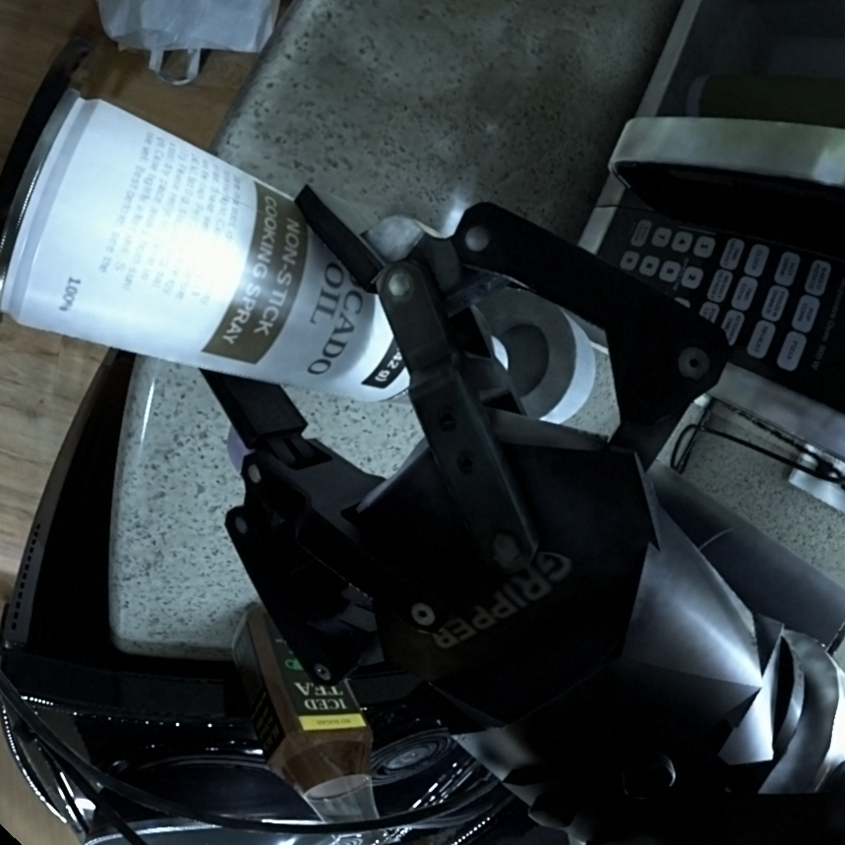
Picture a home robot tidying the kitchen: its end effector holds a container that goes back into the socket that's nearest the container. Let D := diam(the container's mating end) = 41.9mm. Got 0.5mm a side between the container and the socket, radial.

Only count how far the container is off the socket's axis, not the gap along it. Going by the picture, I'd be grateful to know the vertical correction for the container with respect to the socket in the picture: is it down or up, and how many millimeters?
Up, 8.3 mm
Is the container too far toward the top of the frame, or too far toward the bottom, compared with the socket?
Too far toward the bottom
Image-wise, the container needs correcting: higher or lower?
Higher
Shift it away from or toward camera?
Toward
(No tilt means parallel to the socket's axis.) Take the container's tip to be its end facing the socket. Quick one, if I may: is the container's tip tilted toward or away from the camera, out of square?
Toward
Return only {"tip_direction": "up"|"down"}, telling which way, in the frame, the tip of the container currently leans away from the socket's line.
{"tip_direction": "down"}
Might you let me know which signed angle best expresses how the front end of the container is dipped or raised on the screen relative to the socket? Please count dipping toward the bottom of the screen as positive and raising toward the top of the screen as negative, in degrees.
+1.6°
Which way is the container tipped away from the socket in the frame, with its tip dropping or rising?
dropping
